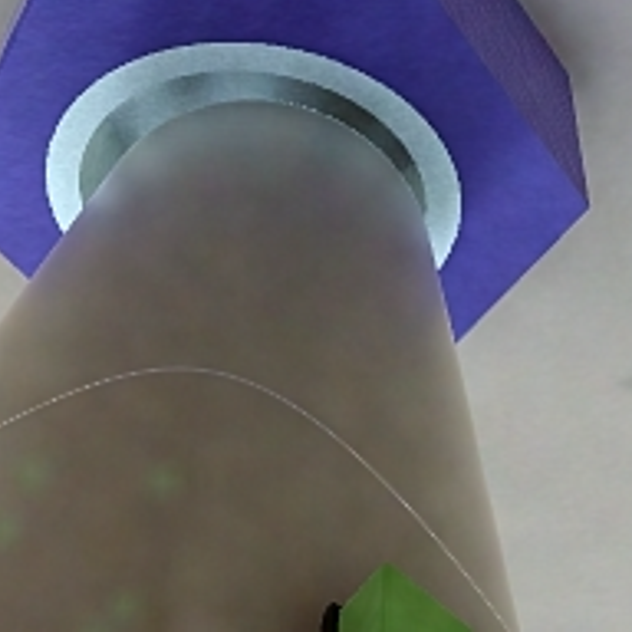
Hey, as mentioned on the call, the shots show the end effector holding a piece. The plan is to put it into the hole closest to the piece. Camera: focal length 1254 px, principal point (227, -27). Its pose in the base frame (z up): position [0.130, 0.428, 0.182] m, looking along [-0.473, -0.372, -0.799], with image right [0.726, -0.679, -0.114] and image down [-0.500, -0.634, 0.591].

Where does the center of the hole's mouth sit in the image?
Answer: (250, 203)
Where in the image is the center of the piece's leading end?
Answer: (259, 256)
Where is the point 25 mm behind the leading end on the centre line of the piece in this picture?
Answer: (245, 322)
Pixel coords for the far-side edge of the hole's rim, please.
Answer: (236, 313)
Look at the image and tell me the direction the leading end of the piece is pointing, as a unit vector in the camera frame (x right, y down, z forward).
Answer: [0.12, -0.25, 0.96]
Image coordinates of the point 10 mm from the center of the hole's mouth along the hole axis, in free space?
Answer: (245, 240)
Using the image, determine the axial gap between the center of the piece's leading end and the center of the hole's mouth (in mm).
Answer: 13.4
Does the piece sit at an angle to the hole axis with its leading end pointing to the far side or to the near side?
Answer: Far side
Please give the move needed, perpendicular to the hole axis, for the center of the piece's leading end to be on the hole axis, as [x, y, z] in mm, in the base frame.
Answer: [-2.0, 2.4, 0.0]
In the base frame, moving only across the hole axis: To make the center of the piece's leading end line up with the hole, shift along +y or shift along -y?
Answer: +y
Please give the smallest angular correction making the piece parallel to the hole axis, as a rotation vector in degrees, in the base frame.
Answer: [17, -14, 0]
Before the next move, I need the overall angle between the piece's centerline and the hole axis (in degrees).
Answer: 22
